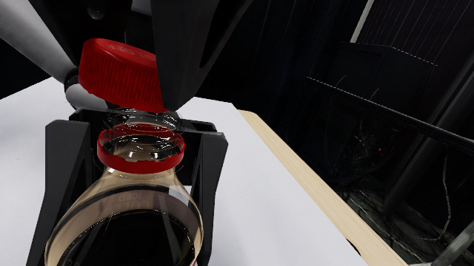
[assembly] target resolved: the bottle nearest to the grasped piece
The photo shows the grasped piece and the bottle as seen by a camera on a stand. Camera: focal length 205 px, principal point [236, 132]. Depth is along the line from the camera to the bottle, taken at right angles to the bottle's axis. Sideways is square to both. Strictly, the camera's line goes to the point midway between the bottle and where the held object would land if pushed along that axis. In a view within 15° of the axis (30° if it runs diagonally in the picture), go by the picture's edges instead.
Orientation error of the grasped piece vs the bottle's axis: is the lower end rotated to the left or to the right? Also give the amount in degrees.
Left, 9 deg
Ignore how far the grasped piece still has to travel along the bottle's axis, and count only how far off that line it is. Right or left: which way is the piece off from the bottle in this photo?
It's off to the left.
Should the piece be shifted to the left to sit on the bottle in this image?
No
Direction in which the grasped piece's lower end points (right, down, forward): [-0.40, 0.85, 0.33]
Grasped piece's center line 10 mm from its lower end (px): [141, 64]
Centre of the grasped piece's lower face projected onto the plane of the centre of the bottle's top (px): [132, 112]
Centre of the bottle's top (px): [147, 112]
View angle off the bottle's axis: 68 deg
